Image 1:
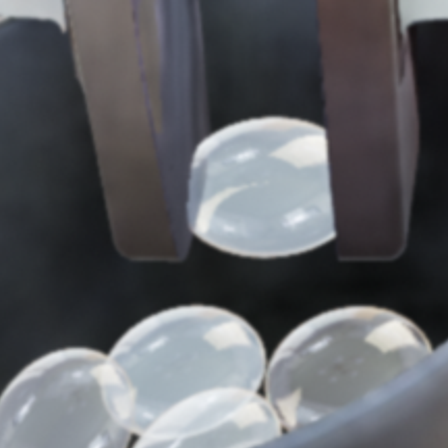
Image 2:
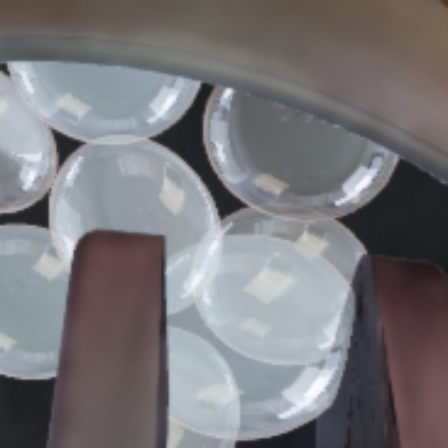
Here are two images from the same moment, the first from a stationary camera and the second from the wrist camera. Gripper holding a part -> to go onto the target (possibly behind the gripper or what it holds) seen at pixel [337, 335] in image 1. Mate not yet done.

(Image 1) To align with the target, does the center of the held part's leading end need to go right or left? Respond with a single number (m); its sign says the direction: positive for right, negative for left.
+0.0026
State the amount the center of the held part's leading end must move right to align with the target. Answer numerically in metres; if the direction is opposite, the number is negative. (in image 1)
+0.0026
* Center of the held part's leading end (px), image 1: (273, 215)
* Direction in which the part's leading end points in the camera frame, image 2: [-0.04, -0.47, 0.88]
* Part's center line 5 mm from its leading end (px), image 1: (269, 175)
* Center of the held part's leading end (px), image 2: (242, 305)
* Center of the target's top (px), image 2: (295, 171)
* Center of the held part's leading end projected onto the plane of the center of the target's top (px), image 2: (268, 173)
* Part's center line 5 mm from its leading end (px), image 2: (244, 351)
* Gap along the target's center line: 0.0173 m
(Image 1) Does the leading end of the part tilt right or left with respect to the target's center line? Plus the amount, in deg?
Left, 10°
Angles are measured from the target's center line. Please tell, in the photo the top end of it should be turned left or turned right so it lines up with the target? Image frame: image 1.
left
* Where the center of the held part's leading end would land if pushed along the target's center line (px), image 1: (315, 344)
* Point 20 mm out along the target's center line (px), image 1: (290, 186)
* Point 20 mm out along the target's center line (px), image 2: (268, 327)
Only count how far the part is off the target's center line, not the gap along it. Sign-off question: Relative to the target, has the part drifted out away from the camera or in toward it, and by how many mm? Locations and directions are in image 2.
Out away from the camera, 0.9 mm
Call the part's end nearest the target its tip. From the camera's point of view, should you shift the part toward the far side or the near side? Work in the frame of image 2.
The near side
